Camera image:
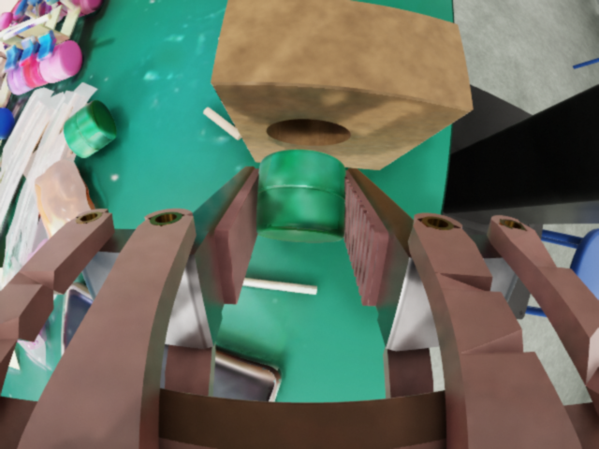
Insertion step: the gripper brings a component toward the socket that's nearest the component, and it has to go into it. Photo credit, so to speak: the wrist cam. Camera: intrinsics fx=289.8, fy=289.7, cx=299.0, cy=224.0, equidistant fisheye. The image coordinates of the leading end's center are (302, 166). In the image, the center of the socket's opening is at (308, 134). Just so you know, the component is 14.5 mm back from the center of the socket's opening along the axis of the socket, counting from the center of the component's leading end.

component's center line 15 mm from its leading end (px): (300, 205)
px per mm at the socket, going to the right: 2.5
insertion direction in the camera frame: [0.05, -1.00, 0.01]
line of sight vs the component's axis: 68°
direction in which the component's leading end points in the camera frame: [0.07, -0.98, 0.19]
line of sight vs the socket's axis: 72°
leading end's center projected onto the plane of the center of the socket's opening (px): (304, 129)
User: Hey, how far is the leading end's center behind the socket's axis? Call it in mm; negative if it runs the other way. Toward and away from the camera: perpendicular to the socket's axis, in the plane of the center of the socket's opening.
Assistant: -5.6
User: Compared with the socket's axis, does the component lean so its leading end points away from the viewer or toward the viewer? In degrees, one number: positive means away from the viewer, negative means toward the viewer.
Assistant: 10
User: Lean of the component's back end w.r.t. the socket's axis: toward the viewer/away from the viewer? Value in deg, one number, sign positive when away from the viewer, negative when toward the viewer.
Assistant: -10
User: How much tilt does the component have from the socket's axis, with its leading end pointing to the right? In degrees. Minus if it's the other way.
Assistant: 1
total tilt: 10°
